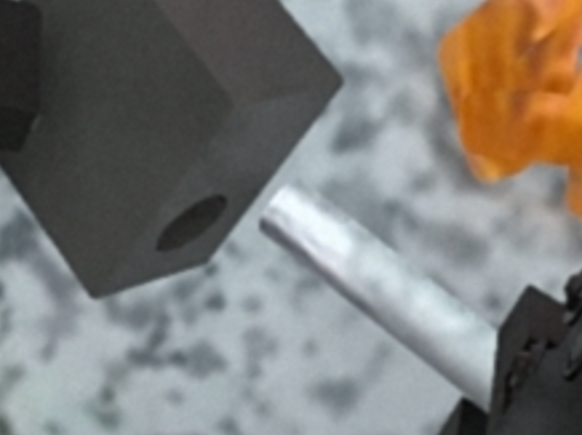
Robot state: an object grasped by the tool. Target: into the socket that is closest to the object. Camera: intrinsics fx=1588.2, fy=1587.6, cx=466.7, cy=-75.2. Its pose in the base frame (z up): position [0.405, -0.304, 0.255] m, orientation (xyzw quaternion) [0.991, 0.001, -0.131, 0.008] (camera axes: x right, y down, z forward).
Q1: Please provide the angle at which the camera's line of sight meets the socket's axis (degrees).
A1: 69.9°
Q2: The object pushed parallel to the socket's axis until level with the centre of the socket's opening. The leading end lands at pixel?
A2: (255, 172)
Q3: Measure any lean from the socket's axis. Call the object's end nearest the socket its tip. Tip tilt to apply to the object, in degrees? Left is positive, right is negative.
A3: -13.2°
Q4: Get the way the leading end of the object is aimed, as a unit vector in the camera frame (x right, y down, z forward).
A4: [-0.78, -0.53, 0.32]
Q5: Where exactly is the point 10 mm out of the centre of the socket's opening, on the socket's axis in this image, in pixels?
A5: (239, 287)
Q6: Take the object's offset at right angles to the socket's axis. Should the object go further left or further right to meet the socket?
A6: left
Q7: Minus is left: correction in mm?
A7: -9.7 mm
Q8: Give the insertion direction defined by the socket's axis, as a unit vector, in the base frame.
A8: [-0.70, 0.68, -0.21]
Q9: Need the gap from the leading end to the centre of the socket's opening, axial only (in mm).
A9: 5.3 mm
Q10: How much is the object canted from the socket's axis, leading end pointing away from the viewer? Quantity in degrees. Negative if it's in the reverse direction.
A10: 0.3
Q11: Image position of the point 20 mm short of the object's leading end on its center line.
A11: (408, 305)
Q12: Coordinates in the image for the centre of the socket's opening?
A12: (192, 223)
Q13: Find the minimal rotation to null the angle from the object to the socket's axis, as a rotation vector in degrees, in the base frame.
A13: [-2, -6, -12]
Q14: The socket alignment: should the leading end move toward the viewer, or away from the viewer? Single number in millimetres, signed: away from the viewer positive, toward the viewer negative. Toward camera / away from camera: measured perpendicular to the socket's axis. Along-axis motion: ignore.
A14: 0.5
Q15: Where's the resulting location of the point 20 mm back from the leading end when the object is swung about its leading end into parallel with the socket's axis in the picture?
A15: (380, 334)
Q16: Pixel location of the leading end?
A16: (280, 205)
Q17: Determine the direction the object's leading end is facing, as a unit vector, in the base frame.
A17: [-0.84, 0.53, -0.11]
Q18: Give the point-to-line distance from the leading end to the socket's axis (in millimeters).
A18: 9.7 mm
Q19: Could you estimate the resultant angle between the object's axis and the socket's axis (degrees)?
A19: 13.2°
